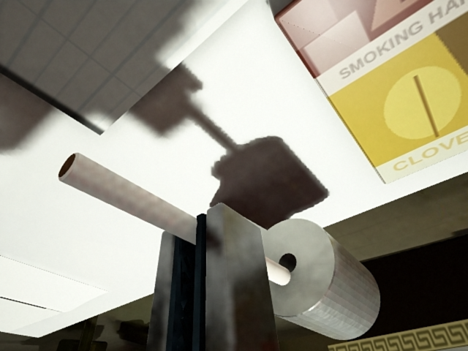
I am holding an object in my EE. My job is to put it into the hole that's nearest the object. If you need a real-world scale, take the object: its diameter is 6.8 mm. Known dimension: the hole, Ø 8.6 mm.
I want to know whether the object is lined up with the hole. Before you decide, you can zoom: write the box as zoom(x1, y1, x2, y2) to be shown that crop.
zoom(250, 240, 350, 340)
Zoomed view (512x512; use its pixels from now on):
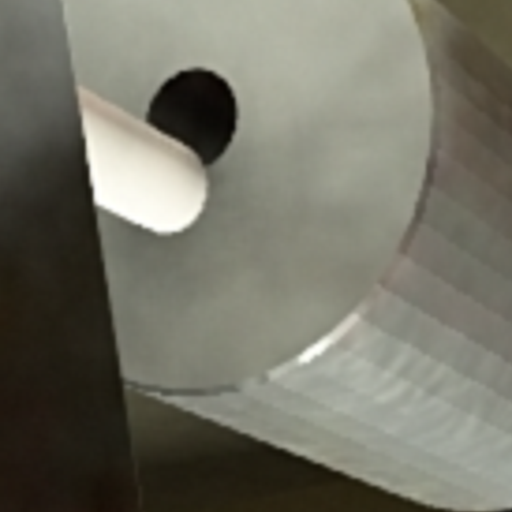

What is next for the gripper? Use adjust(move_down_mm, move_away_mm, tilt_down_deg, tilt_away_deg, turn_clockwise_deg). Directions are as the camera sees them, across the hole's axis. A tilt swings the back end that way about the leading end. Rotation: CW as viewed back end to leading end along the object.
adjust(-5.5, 5.3, -1, 2, 0)

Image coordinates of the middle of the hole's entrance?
(190,119)

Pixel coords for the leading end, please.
(170,188)

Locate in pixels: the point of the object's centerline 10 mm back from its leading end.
(102,153)

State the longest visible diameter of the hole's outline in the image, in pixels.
106 px

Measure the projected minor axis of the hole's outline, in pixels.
89 px

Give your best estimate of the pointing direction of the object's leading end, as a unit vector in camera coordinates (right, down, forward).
[0.61, 0.48, 0.63]

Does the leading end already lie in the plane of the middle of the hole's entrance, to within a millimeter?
No

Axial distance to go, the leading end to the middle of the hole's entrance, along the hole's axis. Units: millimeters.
6 mm

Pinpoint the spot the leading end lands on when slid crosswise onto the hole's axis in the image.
(155,96)

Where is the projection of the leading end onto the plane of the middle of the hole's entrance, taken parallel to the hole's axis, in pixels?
(207,209)

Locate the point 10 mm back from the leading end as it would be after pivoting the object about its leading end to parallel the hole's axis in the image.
(100,148)
